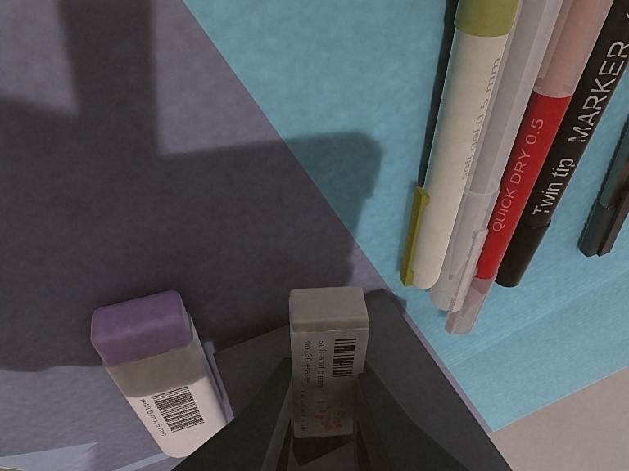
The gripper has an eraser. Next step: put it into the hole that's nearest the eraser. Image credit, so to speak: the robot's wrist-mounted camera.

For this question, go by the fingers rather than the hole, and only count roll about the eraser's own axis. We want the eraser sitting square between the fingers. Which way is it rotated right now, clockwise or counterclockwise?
Right now it's rotated counterclockwise, by 6°.
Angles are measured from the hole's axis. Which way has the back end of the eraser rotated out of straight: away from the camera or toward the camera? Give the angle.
Away from the camera, 5°
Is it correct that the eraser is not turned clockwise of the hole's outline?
No
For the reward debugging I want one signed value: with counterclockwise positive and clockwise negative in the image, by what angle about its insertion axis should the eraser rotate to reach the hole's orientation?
20°
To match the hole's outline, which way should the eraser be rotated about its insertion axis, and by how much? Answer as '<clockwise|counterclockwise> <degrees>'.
counterclockwise 20
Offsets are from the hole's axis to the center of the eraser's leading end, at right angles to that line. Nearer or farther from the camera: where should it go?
nearer
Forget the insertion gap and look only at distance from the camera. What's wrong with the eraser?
Too far from the camera.
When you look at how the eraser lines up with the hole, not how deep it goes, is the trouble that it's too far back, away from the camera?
Yes
